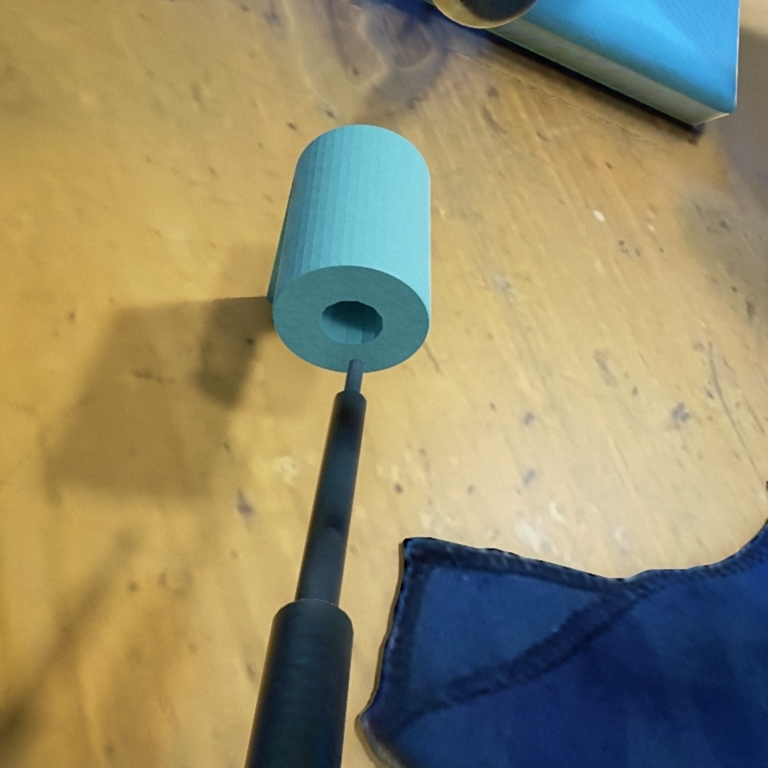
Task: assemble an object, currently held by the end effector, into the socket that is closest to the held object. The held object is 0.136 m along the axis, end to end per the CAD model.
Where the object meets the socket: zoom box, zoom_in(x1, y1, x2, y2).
zoom_in(180, 230, 490, 540)
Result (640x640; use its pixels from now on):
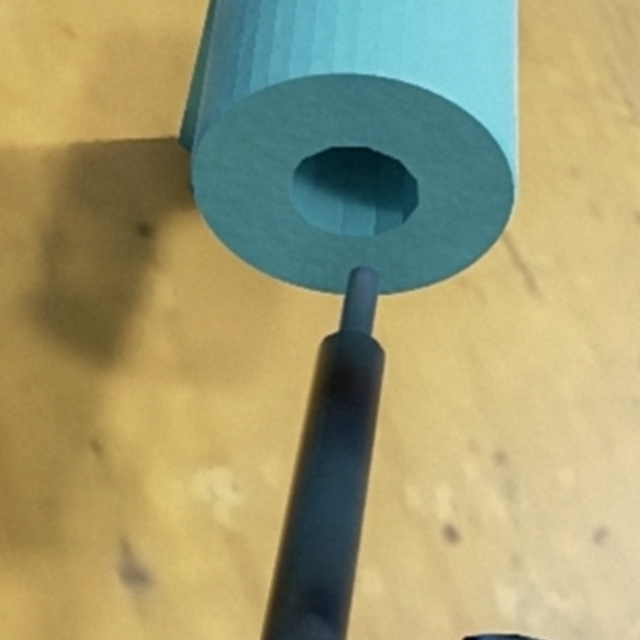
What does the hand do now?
Tilt the object's rear end 2.5 degrees right and 14.2 degrees away from the camera, pivoting on its leading end. Move the object 4 mm towards the camera. Then push it straight in.
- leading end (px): (363, 279)
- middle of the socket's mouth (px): (353, 192)
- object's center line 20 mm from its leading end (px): (337, 464)
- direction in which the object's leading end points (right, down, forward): [0.06, -0.59, 0.81]
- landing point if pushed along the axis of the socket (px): (367, 228)
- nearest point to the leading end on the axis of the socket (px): (349, 244)
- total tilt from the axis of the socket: 14.5 degrees
